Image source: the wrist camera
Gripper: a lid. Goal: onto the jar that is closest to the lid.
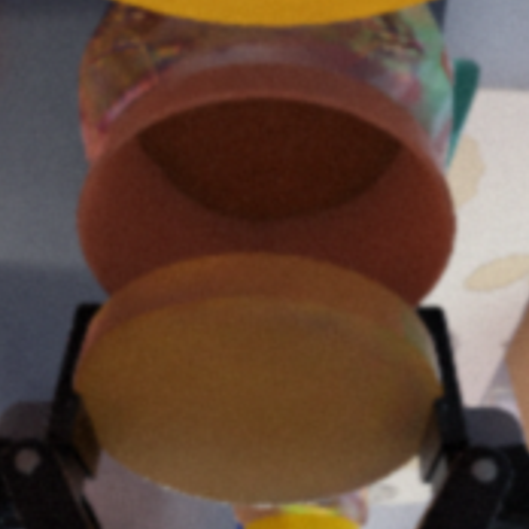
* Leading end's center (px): [258, 385]
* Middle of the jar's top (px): [265, 252]
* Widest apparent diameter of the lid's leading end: 352 px
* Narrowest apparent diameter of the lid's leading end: 217 px
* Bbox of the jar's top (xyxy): [75, 88, 455, 359]
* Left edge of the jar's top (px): [78, 242]
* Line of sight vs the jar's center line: 47°
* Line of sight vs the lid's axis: 52°
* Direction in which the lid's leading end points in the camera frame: [0.01, -0.47, 0.88]
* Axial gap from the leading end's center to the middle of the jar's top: 9 mm
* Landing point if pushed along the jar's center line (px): [259, 352]
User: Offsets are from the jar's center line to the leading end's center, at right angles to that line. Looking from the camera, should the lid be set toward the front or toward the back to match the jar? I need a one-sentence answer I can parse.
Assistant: It should be set toward the front.
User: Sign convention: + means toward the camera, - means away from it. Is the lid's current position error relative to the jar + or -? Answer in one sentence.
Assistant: The error is -.
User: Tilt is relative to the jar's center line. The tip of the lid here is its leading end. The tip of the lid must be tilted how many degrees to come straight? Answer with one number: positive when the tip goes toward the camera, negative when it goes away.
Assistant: +6°
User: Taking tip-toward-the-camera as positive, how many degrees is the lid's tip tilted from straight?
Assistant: -6 degrees
